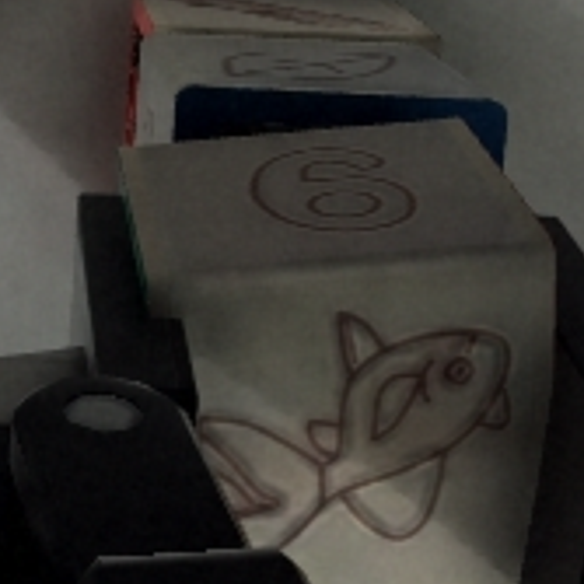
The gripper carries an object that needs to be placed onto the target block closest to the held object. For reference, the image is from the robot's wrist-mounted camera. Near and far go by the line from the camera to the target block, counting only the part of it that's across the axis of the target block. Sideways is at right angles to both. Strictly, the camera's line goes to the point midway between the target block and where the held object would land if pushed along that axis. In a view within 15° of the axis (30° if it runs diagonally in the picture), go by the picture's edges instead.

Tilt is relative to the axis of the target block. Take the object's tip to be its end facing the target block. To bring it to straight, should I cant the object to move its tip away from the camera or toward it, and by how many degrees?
Tip away from the camera, 6°

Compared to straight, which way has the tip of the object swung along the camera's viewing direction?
Toward the camera

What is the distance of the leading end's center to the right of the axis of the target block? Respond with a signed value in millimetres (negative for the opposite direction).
-4.4

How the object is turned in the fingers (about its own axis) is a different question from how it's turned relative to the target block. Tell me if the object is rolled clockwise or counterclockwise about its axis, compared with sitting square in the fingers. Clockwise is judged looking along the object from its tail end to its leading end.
Counterclockwise

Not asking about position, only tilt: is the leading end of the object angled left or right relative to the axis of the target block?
Right

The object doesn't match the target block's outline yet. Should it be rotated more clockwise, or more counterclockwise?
It should be rotated more clockwise.

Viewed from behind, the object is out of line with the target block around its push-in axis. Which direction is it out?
Counterclockwise

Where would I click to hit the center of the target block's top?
(330, 251)

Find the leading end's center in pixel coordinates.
(292, 284)

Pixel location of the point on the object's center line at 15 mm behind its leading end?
(322, 356)

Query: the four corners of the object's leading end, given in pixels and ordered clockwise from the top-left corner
(115, 143), (459, 113), (461, 418), (135, 444)

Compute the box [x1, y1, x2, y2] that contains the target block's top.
[153, 84, 513, 412]

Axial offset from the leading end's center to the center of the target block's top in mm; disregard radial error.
1.8 mm

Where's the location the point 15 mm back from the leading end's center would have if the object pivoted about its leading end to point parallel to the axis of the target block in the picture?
(322, 337)

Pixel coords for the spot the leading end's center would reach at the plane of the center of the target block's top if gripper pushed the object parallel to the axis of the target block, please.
(289, 278)

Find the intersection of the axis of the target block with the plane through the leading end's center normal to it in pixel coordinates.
(333, 256)
